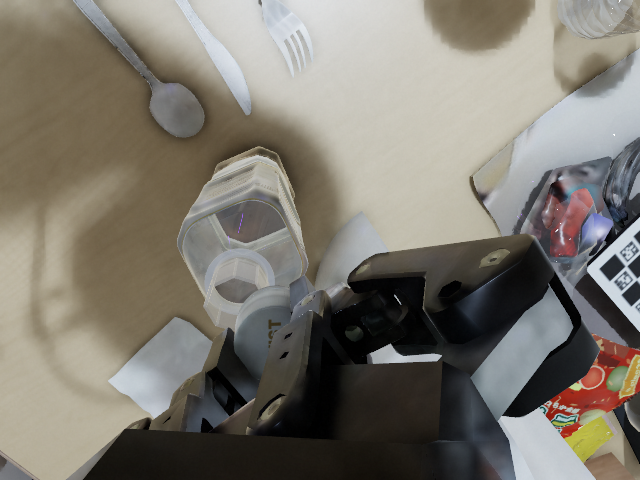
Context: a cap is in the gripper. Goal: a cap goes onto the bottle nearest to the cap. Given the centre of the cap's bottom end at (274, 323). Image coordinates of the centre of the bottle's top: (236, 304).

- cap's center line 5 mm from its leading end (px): (274, 328)
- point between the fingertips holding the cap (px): (274, 325)
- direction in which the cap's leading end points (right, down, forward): [-0.10, -0.16, 0.98]
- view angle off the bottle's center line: 28°
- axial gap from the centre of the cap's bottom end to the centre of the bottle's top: 5.9 mm
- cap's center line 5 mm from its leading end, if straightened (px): (274, 330)
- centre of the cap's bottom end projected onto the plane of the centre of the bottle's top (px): (274, 316)
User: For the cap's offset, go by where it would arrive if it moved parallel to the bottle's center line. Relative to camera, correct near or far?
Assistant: Near
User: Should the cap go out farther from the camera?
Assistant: No
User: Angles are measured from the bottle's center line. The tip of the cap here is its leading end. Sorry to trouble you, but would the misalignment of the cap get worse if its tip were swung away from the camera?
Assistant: Yes
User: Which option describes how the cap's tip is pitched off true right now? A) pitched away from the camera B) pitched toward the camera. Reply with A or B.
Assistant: A
